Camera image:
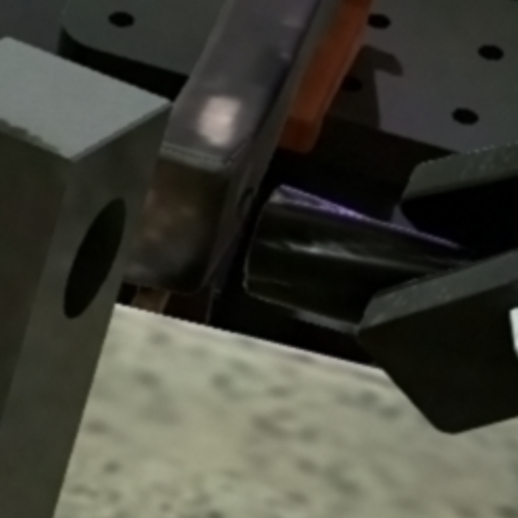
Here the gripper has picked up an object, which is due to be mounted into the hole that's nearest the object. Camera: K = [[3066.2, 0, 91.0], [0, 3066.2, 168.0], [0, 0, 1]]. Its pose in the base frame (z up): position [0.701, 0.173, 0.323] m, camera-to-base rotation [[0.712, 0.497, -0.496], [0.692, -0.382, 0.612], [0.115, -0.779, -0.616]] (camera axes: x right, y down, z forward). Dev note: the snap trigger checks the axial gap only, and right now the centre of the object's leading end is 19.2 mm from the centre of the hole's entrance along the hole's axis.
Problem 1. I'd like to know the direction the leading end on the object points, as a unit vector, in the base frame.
[-0.92, -0.39, 0.00]

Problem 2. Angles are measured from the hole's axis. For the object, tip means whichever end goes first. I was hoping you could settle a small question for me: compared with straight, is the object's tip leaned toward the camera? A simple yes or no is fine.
Yes

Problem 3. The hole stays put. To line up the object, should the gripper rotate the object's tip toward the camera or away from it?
Rotate the tip 4° away from the camera.

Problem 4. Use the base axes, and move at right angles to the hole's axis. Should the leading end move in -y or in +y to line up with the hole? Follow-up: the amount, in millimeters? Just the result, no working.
9.5 mm -y

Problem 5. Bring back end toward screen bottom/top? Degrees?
Toward screen bottom, 3°

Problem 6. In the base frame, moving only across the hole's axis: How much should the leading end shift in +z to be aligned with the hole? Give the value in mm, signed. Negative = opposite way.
-5.9

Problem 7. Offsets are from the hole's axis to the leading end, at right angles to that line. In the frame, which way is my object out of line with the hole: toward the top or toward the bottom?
top

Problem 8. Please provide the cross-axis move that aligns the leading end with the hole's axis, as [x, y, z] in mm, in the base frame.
[3.0, -9.5, -5.9]

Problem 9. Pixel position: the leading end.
(259, 237)

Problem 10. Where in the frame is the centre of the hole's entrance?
(95, 258)

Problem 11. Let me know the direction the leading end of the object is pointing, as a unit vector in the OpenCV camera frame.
[-0.92, -0.31, 0.22]

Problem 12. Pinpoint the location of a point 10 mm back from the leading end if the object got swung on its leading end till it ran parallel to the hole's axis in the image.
(326, 264)

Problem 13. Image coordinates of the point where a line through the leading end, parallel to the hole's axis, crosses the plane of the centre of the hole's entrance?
(132, 186)

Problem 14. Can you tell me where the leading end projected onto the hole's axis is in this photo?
(222, 310)
